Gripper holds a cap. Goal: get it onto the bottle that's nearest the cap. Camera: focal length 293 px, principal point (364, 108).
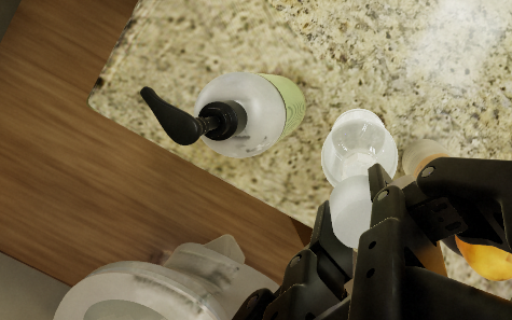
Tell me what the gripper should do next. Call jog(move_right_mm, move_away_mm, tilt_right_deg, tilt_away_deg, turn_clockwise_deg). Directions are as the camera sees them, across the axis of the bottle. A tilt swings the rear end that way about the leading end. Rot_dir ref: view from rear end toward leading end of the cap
jog(2.0, -0.4, -8, -16, 0)

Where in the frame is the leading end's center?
(357, 199)

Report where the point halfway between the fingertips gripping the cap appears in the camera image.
(359, 198)

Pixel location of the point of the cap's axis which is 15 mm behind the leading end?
(363, 219)

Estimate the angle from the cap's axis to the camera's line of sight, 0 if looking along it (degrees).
39°

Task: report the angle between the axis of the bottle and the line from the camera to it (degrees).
18°

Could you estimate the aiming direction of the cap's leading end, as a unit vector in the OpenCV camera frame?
[-0.18, -0.35, 0.92]

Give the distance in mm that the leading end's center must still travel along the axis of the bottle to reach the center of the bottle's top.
33.7 mm

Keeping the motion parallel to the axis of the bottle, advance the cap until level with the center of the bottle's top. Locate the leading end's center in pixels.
(357, 177)

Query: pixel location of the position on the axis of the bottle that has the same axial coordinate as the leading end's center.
(361, 198)

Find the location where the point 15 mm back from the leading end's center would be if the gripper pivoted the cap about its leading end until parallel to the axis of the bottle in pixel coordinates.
(358, 212)

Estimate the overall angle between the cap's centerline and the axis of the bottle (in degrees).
18°
